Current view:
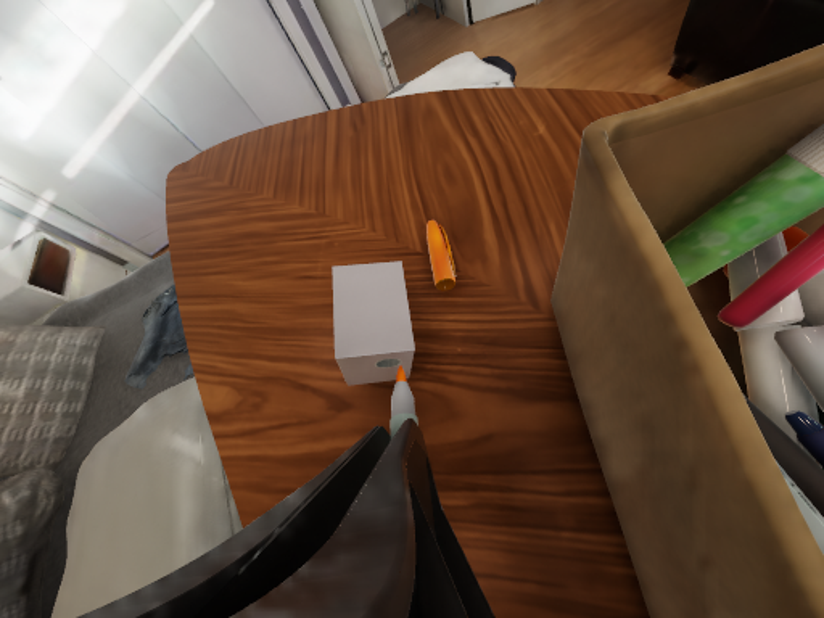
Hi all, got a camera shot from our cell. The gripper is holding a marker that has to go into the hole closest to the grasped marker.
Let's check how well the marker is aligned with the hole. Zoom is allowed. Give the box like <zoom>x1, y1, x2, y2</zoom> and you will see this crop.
<zoom>300, 300, 470, 470</zoom>
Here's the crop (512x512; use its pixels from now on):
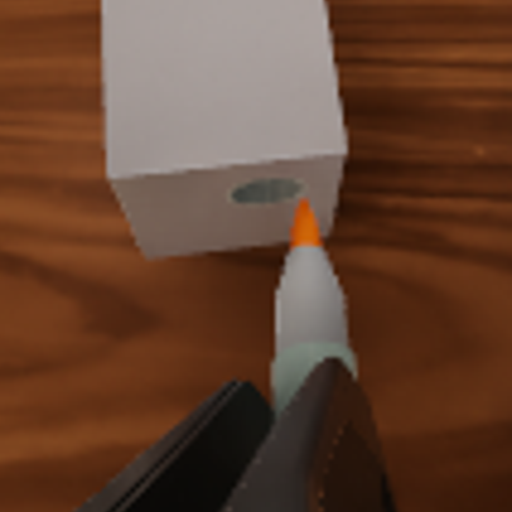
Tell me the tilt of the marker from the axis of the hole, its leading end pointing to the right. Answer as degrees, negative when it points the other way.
3.7
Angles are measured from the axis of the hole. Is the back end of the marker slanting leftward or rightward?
It slants leftward.
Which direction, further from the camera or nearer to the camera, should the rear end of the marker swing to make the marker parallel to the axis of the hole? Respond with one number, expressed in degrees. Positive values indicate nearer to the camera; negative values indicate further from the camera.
-12.2
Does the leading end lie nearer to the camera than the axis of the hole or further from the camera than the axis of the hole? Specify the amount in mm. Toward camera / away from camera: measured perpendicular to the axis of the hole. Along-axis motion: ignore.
Can't tell exactly from this view: somewhere between 12.0 mm nearer and 1.0 mm nearer. I'd look again from closer, or from another side.
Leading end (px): (303,198)
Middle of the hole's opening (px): (266,191)
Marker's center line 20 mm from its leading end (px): (310,321)
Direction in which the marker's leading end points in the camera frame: [-0.07, -0.77, 0.64]
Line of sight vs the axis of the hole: 72.0°
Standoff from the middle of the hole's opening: 3.0 mm
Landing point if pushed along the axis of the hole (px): (300,180)
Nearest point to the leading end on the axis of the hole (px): (268,209)
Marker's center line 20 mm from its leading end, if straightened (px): (319,329)
